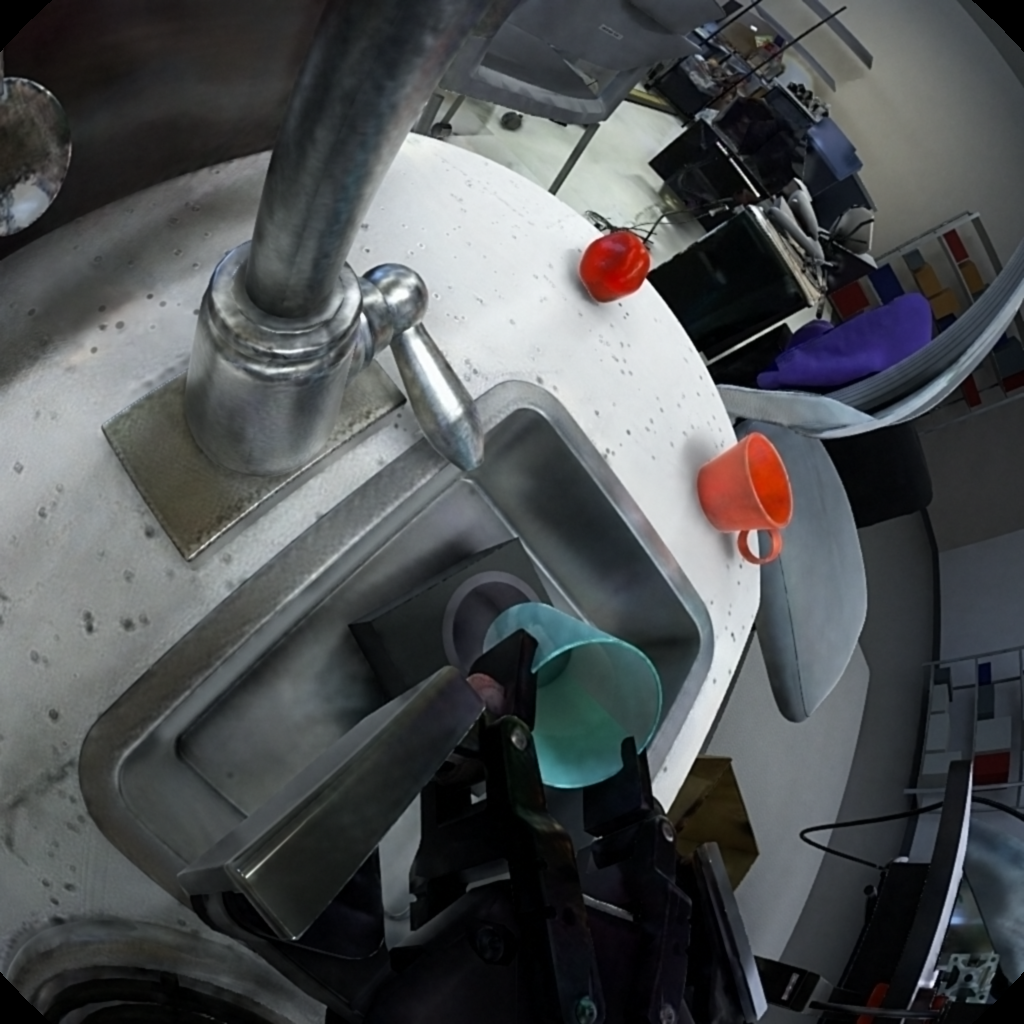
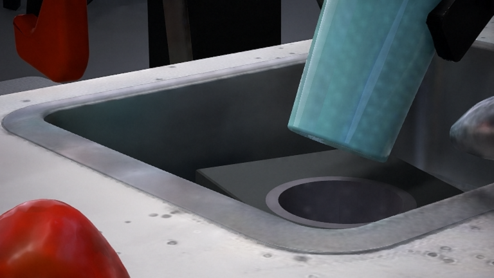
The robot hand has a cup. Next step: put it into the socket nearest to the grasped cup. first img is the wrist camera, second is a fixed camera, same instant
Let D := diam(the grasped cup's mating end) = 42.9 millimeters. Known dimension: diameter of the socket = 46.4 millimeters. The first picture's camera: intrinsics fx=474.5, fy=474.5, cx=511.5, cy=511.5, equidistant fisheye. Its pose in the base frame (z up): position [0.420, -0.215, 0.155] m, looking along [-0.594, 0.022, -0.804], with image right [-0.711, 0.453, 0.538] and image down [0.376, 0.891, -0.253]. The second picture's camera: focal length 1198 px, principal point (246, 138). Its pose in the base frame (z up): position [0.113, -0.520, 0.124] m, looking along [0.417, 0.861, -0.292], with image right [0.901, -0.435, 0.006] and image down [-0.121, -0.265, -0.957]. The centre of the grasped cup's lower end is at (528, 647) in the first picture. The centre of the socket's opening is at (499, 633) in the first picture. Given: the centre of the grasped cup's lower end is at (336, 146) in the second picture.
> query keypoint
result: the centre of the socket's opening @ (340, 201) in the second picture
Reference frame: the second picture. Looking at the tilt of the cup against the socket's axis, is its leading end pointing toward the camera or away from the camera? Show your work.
If it were straight, the cup would be seen about 73° from end-on
It's seen about 92° from end-on
Its tail end leans 92 - 73 = 19° away from the camera, so its leading end points toward the camera
Answer: toward
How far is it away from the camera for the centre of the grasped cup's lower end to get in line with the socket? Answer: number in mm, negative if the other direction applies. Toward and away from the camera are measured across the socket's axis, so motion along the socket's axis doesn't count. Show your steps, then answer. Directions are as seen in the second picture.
The second picture: leading end at (336, 146), socket at (340, 201)
The first picture: leading end at (528, 647), socket at (499, 633)
Let g be the gap along the axis, d the offset away from the second picture's camera, and s the offset to the right in the second picture
s ≈ -2.4 mm
In the second picture it looks 20.0 mm out along the axis: 0.94 g + 0.34 d = 20.0
In the first picture it looks 6.7 mm across the axis (down is positive): 1.0 d - 0.06 s = 6.7
Solving: g = 18.9 mm, d = 6.6 mm
Answer: -6.6
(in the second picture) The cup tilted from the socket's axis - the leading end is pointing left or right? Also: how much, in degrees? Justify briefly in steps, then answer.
Leading end at (336, 146)
50 mm back along its center line: (381, 17)
If it were straight, that would be at (339, 10)
The difference has a component of 42.5 px right
At about 2.79 px/mm, that's 42.5 / 2.79 = 15.2 mm
Its tail end leans asin(15.2 / 50) = 18° that way, so its leading end points left
Answer: left, 18°
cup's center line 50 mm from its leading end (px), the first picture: (572, 696)
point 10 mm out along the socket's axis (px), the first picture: (511, 632)
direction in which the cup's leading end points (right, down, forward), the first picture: [-0.24, -0.04, 0.97]
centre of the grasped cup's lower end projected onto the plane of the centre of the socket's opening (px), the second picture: (334, 194)
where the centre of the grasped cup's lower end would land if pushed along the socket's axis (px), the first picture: (504, 648)
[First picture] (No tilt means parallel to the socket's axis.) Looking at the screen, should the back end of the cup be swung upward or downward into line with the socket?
upward
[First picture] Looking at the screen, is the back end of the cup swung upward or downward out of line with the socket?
downward
